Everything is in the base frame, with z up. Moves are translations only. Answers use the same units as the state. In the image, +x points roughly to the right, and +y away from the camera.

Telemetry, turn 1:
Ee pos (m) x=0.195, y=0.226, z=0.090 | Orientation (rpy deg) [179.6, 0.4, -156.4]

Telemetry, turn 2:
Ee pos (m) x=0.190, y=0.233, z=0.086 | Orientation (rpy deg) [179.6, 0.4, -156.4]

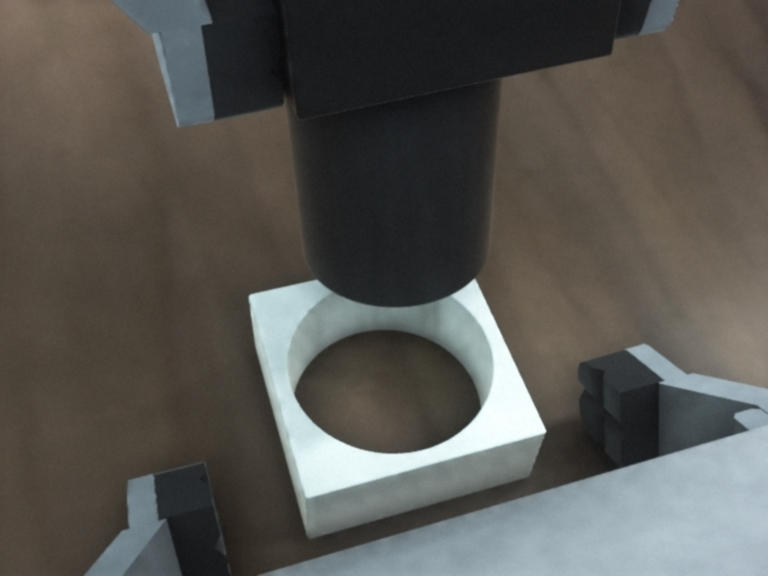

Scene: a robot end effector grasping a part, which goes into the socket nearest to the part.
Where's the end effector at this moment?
x=0.190, y=0.233, z=0.086

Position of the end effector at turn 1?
x=0.195, y=0.226, z=0.090

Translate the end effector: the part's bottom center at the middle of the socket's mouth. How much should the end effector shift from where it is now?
x=0.001, y=-0.014, z=-0.019

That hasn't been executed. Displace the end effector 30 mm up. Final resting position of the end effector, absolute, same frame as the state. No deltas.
x=0.190, y=0.233, z=0.116
